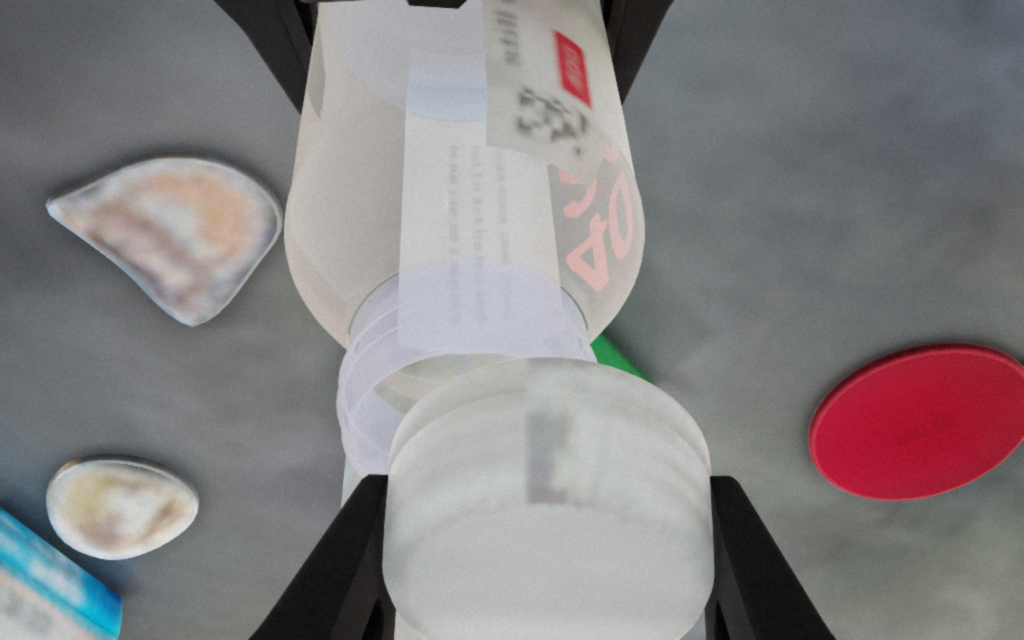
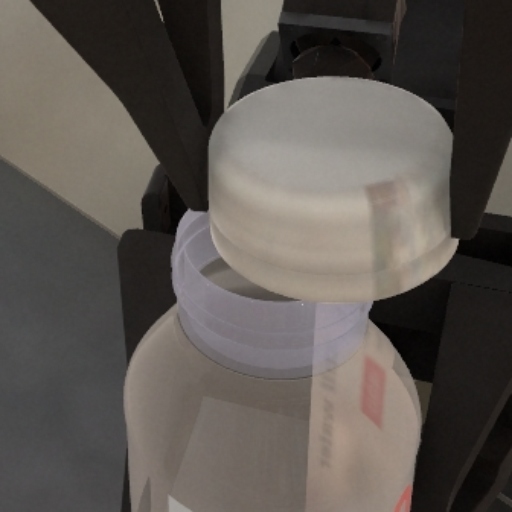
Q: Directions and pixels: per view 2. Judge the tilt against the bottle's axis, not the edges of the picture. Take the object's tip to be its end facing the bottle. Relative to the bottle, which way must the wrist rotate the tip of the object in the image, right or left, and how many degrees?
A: Left, 4 degrees
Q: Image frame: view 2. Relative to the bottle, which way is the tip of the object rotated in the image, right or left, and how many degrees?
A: Right, 4 degrees
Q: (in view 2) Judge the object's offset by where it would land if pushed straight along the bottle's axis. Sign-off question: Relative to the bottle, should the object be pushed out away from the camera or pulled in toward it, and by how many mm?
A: Out away from the camera, 1.9 mm
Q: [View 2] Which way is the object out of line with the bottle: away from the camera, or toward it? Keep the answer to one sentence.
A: It is out of line toward the camera.
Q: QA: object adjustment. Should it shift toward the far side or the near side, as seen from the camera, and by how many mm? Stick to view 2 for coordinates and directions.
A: Far side, 1.9 mm
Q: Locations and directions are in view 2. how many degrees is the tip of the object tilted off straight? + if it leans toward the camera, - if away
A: +2°
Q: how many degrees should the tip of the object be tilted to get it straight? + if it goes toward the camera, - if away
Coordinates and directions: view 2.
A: -2°
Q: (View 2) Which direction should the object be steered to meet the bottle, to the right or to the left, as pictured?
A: It should be steered to the left.
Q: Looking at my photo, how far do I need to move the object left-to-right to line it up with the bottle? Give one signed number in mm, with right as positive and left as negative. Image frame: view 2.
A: -10.1 mm
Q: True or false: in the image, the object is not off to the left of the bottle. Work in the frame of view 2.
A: True
